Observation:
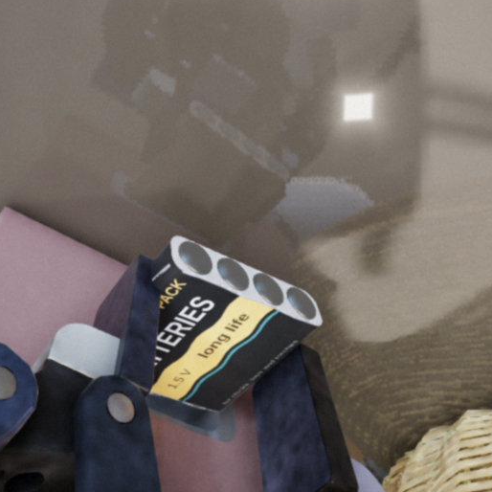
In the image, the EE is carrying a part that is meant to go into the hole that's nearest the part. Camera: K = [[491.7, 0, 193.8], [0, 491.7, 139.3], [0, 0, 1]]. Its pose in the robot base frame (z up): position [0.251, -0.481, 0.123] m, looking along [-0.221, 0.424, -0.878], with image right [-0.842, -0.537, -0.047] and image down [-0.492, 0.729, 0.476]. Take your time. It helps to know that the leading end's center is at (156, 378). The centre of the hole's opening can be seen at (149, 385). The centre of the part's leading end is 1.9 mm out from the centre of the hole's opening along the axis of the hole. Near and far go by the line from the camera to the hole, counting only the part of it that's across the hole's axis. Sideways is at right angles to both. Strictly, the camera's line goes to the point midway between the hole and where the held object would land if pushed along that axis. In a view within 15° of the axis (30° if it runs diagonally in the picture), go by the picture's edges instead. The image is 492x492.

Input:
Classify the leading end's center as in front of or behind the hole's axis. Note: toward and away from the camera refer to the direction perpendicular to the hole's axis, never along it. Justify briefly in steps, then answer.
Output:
Leading end at (156, 378), hole at (149, 385)
Gap along the axis ≈ 1.9 mm
Pushed straight in, it lands at (152, 381)
Its miss has a component of 5.0 px away from the viewer
Scale that way ≈ 2.95 px/mm
Offset = 5.0 / 2.95 = 1.7 mm
=> Behind
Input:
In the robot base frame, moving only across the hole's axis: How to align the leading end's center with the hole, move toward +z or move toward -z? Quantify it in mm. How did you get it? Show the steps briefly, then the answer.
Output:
Move to the right ≈ 0.0 mm, along [-0.85, 0.00, 0.52]
Move away from the viewer ≈ -1.7 mm, along [-0.52, 0.00, -0.85]
z: 0.0 × 0.52 + -1.7 × -0.85 = 1.4 mm
=> 1.4 mm +z
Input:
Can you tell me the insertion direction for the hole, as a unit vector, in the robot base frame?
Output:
[0.00, 1.00, 0.00]
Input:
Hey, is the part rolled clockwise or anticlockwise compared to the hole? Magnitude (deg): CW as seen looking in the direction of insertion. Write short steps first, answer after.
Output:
Across its leading end, its midline runs from (81, 355) to (222, 398)
Matched to the hole, that would run from (83, 344) to (223, 409)
So it's rolled about 8° anticlockwise
=> 8° anticlockwise
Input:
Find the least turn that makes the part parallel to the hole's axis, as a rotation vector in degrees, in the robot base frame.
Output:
[-2, 0, 2]
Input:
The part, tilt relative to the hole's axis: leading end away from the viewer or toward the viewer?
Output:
Toward
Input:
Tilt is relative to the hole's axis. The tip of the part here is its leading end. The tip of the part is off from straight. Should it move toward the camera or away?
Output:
away
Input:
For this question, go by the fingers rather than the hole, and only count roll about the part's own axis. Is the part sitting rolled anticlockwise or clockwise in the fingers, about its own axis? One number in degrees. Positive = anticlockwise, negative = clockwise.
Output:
10
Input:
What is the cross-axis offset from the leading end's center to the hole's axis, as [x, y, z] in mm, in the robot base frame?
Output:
[0.8, 0.0, 1.5]
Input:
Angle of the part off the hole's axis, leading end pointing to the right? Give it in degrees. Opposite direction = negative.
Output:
-1
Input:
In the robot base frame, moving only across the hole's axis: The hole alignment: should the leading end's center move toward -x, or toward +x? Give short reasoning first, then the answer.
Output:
Move to the right ≈ 0.0 mm, along [-0.85, 0.00, 0.52]
Move away from the viewer ≈ -1.7 mm, along [-0.52, 0.00, -0.85]
x: 0.0 × -0.85 + -1.7 × -0.52 = 0.9 mm
=> +x
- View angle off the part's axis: 45°
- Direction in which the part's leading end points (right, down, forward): [-0.56, 0.73, 0.39]
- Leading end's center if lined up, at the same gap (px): (152, 381)
